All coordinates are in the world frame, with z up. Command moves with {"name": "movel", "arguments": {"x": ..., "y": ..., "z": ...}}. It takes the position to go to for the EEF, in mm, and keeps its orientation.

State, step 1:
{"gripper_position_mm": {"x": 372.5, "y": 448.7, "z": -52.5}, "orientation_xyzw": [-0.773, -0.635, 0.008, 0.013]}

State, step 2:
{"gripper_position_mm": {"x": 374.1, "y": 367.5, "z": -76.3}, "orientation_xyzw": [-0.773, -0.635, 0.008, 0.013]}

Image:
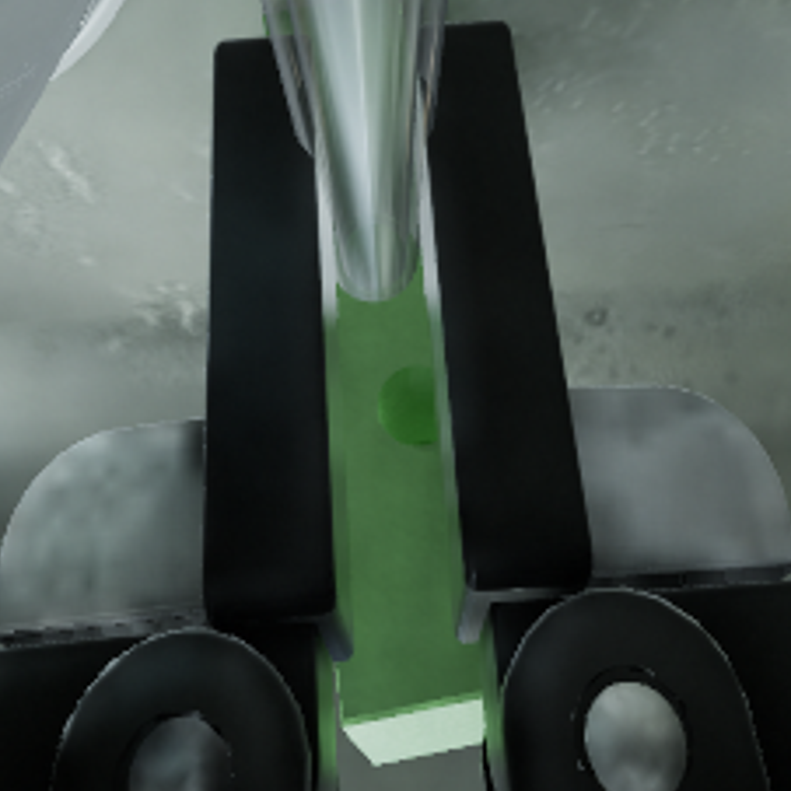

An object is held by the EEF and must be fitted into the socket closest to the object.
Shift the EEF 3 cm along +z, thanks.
{"name": "movel", "arguments": {"x": 374.1, "y": 367.5, "z": -46.3}}
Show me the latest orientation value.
[-0.773, -0.635, 0.008, 0.013]
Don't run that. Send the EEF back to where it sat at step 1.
{"name": "movel", "arguments": {"x": 372.5, "y": 448.7, "z": -52.5}}
